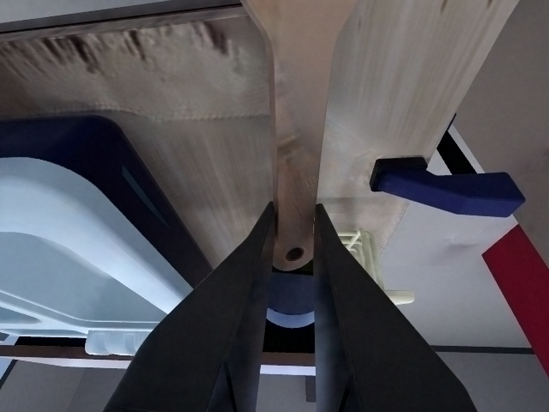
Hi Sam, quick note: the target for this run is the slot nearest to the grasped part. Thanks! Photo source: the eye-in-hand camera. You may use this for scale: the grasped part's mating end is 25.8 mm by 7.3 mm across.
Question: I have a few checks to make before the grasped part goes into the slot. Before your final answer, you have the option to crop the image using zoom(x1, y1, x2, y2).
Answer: zoom(140, 80, 370, 310)
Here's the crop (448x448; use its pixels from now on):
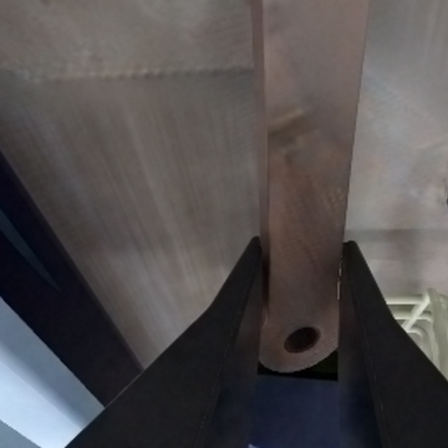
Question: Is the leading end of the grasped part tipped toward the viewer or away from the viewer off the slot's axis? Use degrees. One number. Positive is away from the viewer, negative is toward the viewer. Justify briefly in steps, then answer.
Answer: Leading end at (296, 360)
50 mm back along its center line: (302, 215)
If it were straight, that would be at (301, 251)
The difference has a component of 38.7 px away from the viewer
At about 3.68 px/mm, that's 38.7 / 3.68 = 10.5 mm
Its tail end leans asin(10.5 / 50) = 12° that way, so its leading end points toward the viewer
So: -12
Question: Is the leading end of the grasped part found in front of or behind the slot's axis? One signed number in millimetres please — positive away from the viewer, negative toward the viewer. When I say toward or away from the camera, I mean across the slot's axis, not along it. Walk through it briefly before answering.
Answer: Leading end at (296, 360), slot at (296, 362)
Gap along the axis ≈ 7.4 mm
Pushed straight in, it lands at (296, 371)
Its miss has a component of 9.0 px toward the viewer
Scale that way ≈ 3.18 px/mm
Offset = 9.0 / 3.18 = 2.8 mm
So: -2.8
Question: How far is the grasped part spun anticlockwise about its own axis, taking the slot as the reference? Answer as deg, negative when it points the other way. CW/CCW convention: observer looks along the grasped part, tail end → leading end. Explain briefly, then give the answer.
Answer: Across its leading end, its midline runs from (277, 365) to (315, 355)
Matched to the slot, that would run from (275, 358) to (317, 362)
So it's rolled about 24° anticlockwise
So: 24
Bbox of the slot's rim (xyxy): [248, 344, 344, 381]
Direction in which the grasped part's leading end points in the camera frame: [0.02, 0.78, 0.63]
